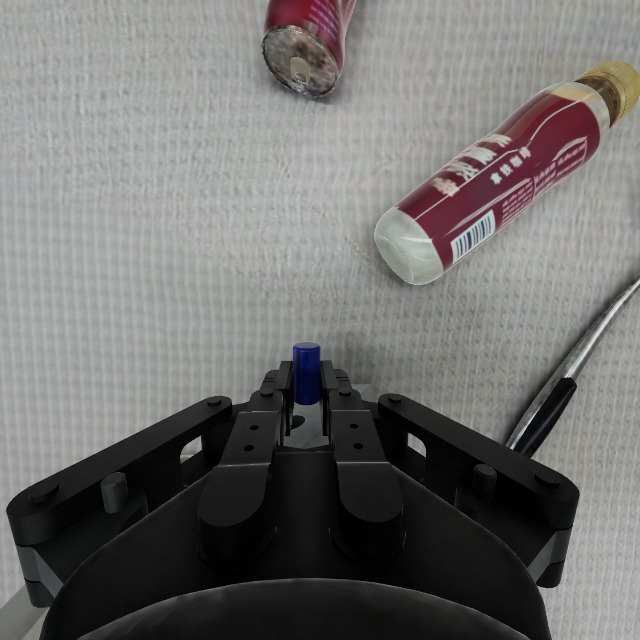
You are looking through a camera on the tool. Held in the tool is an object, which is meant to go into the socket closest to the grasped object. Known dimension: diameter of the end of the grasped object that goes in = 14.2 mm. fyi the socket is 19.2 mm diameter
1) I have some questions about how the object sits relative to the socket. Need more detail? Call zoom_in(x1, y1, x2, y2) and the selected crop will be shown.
zoom_in(270, 320, 400, 450)
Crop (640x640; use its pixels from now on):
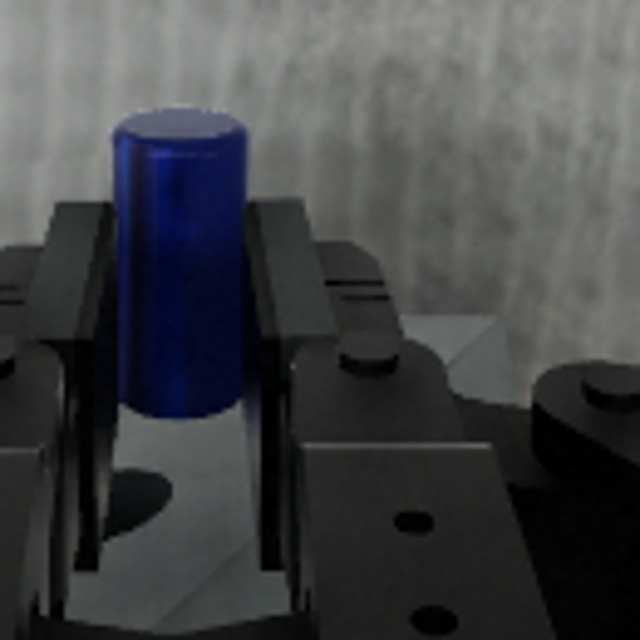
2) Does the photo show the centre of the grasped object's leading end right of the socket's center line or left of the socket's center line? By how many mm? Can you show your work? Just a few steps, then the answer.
Leading end at (180, 390), socket at (89, 507)
Gap along the axis ≈ 13.2 mm
Pushed straight in, it lands at (203, 505)
Its miss has a component of 112.4 px right
Scale that way ≈ 9.06 px/mm
Offset = 112.4 / 9.06 = 12.4 mm
Final answer: Right, 12.4 mm
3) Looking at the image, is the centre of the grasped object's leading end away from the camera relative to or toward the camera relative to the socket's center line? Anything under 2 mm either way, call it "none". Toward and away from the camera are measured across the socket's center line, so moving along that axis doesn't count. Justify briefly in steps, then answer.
Leading end at (180, 390), socket at (89, 507)
Gap along the axis ≈ 13.2 mm
Pushed straight in, it lands at (203, 505)
Its miss has a component of 25.9 px toward the camera
Scale that way ≈ 3.7 px/mm
Offset = 25.9 / 3.7 = 7.0 mm
Final answer: Toward
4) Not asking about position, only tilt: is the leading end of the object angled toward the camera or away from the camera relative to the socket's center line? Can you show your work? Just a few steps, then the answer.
If it were straight, the object would be seen about 71° from end-on
It's seen about 64° from end-on
Its rear end leans 71 - 64 = 7° toward the camera, so its leading end points away from the camera
Final answer: Away
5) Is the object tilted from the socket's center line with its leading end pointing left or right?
Left
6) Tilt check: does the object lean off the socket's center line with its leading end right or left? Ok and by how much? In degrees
Left, 10°
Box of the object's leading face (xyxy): [115, 362, 244, 421]
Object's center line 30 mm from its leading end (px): (180, 125)
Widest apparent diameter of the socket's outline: 173 px
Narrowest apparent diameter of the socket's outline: 69 px
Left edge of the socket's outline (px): (4, 529)
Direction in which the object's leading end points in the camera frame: [-0.01, 0.98, 0.19]
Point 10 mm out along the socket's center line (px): (71, 423)
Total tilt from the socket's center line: 13°
